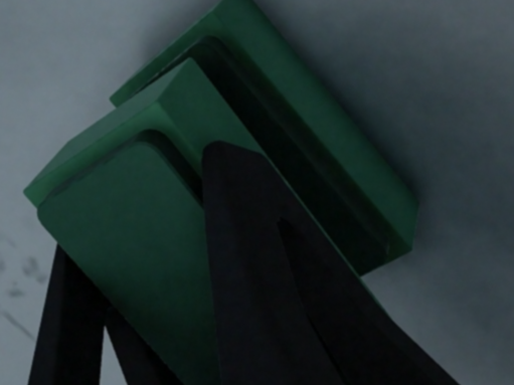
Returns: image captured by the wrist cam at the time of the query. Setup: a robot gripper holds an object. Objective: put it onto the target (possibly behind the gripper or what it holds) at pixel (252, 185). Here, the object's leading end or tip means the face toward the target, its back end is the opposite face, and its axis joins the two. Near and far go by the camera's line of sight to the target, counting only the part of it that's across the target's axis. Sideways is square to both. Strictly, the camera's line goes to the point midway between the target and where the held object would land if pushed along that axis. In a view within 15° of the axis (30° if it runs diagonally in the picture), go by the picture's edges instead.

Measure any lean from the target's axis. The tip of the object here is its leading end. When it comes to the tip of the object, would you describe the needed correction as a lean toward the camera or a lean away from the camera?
Toward

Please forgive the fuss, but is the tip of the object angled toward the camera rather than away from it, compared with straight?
No

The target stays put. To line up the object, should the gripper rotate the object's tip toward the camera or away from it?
Rotate the tip 2° toward the camera.

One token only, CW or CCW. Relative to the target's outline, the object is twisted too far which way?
CW

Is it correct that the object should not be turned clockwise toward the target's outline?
Yes

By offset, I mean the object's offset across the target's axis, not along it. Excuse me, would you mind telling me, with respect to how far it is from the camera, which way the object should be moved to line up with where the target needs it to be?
Nearer the camera

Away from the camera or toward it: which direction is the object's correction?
Toward the camera.

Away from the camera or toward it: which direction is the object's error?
Away from the camera.

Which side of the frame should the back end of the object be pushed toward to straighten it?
Left

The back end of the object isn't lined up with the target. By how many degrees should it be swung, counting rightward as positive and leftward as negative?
-3°

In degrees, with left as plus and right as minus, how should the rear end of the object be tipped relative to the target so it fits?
+3°
